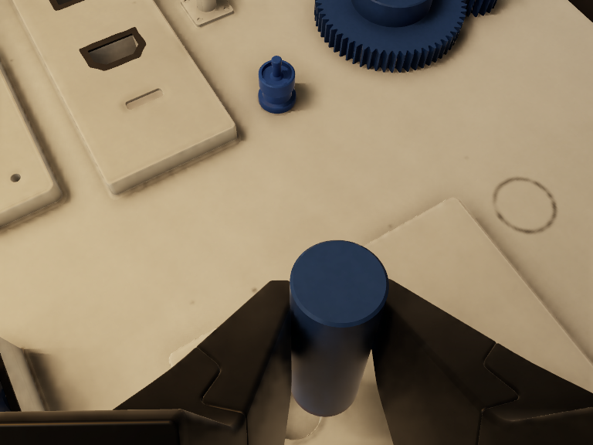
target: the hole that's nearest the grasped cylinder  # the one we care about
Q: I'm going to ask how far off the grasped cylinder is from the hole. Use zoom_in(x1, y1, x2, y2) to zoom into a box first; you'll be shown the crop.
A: zoom_in(230, 205, 470, 445)
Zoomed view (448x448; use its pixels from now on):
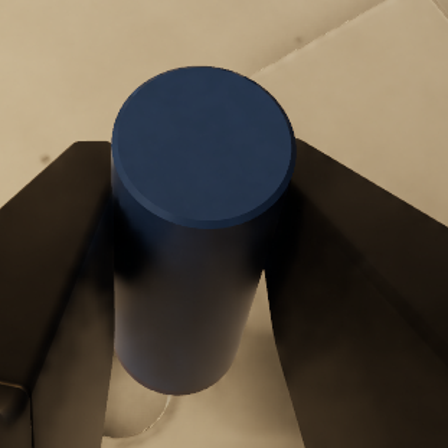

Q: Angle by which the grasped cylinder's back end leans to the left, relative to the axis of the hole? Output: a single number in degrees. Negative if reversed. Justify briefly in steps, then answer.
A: Bottom at (175, 331)
30 mm back along its center line: (190, 231)
If it were straight, that would be at (195, 276)
The difference has a component of 3.0 px to the left
At about 9.95 px/mm, that's 3.0 / 9.95 = 0.3 mm
Its back end leans asin(0.3 / 30) = 1° that way, so its bottom points to the right
=> 1

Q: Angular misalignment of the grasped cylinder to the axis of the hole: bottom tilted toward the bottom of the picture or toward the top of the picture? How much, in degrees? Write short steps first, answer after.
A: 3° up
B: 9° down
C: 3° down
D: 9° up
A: Bottom at (175, 331)
30 mm back along its center line: (190, 231)
If it were straight, that would be at (195, 276)
The difference has a component of 45.3 px toward the top of the picture
At about 9.88 px/mm, that's 45.3 / 9.88 = 4.6 mm
Its back end leans asin(4.6 / 30) = 9° that way, so its bottom points toward the bottom of the picture
=> B

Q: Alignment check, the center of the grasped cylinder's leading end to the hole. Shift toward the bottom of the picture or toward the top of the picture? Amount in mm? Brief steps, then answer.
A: Bottom at (175, 331), hole at (116, 377)
Gap along the axis ≈ 28.1 mm
Pushed straight in, it lands at (163, 365)
Its miss has a component of 11.5 px toward the top of the picture
Scale that way ≈ 6.99 px/mm
Offset = 11.5 / 6.99 = 1.6 mm
=> down, 1.6 mm
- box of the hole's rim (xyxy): [60, 319, 172, 436]
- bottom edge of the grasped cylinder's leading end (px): (177, 396)
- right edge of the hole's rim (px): (173, 377)
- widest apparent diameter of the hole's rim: 118 px
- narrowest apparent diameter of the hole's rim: 112 px
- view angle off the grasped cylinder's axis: 19°
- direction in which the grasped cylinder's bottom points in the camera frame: [-0.01, 0.57, 0.82]
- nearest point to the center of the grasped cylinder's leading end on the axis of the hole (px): (120, 344)
